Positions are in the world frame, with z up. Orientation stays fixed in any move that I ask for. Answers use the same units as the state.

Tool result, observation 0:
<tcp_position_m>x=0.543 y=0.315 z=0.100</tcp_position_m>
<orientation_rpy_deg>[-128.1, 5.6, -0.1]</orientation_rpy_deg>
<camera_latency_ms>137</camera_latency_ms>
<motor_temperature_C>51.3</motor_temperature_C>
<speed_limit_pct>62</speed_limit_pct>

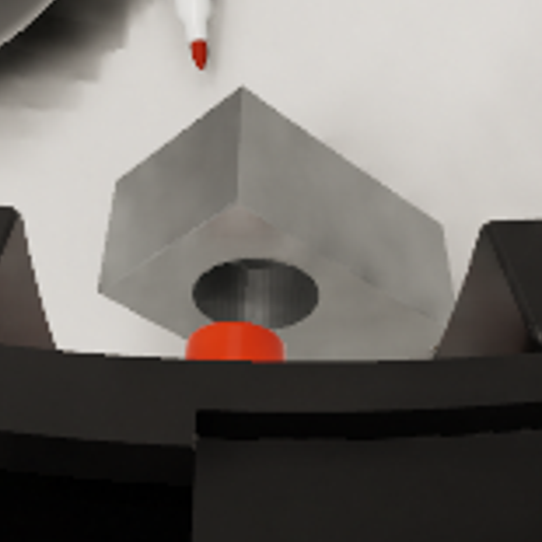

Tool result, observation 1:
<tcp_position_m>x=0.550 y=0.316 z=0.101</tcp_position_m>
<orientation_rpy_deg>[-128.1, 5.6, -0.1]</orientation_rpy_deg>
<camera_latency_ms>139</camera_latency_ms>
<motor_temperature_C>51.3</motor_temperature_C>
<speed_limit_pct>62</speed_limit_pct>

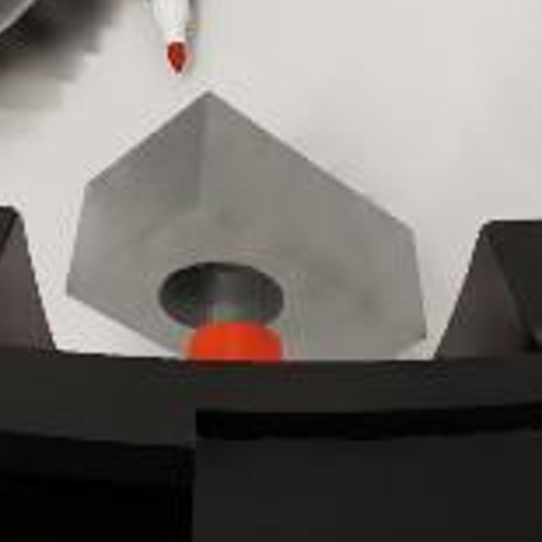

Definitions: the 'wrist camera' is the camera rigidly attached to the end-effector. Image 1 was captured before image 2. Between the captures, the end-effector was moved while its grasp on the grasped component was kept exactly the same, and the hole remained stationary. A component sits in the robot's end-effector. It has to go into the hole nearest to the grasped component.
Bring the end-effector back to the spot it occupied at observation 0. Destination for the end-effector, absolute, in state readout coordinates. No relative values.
x=0.543 y=0.315 z=0.100
